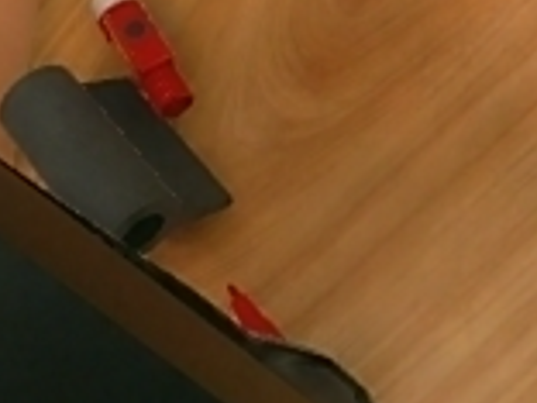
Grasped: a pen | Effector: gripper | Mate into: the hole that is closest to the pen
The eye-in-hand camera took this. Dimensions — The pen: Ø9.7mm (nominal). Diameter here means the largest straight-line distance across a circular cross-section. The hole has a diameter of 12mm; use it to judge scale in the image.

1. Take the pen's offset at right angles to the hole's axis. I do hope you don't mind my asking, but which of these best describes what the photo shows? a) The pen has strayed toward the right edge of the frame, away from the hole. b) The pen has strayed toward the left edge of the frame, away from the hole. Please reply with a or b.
a

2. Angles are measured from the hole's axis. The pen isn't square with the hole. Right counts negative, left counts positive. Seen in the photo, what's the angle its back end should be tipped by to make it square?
-6°

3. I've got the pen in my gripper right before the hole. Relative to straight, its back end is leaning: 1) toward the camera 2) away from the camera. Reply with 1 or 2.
1

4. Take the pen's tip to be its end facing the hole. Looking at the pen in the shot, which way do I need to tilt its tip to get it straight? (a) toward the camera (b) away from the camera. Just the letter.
a

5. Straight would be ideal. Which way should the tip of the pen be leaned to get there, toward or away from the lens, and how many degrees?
Toward the lens, 15°
